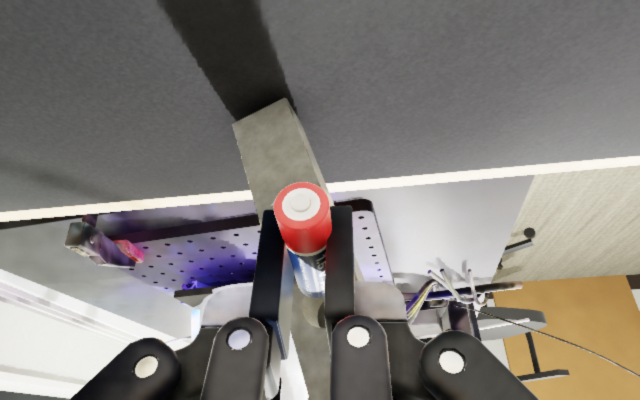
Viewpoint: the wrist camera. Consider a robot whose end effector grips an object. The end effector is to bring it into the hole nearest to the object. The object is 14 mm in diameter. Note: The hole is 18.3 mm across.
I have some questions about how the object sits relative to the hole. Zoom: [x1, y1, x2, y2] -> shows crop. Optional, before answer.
[190, 180, 390, 380]
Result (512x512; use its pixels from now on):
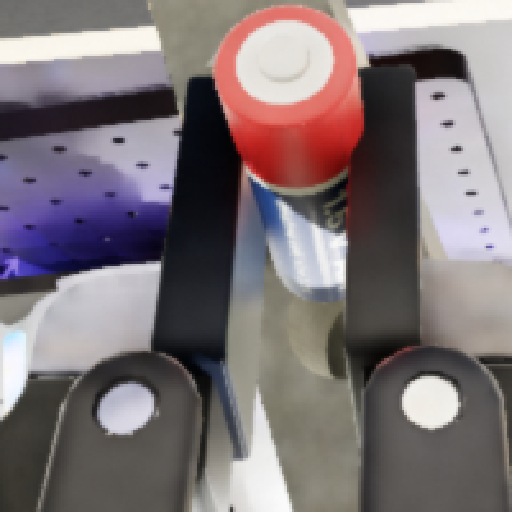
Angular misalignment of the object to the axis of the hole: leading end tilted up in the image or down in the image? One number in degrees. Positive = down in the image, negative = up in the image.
4.2
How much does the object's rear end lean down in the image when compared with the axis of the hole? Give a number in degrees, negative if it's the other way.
-4.2
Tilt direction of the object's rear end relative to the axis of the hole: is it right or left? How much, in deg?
13.8 deg right
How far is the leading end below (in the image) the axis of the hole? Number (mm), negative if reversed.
-1.7
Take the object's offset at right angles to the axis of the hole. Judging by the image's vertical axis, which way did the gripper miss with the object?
Up
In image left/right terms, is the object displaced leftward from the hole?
No
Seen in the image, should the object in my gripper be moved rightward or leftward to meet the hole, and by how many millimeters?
Leftward, 6.1 mm
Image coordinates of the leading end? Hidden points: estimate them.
[326, 254]
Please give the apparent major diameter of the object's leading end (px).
104
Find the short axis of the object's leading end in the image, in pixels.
97
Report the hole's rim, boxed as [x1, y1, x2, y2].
[287, 261, 399, 378]
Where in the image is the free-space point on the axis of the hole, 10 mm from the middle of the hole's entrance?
[321, 302]
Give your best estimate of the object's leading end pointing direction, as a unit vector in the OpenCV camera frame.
[0.08, 0.53, 0.84]
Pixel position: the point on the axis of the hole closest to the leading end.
[283, 271]
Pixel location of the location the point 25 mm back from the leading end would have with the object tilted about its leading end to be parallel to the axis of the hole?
[257, 191]
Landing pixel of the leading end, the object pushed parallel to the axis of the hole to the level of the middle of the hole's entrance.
[380, 304]
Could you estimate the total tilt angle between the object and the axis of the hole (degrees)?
14.4
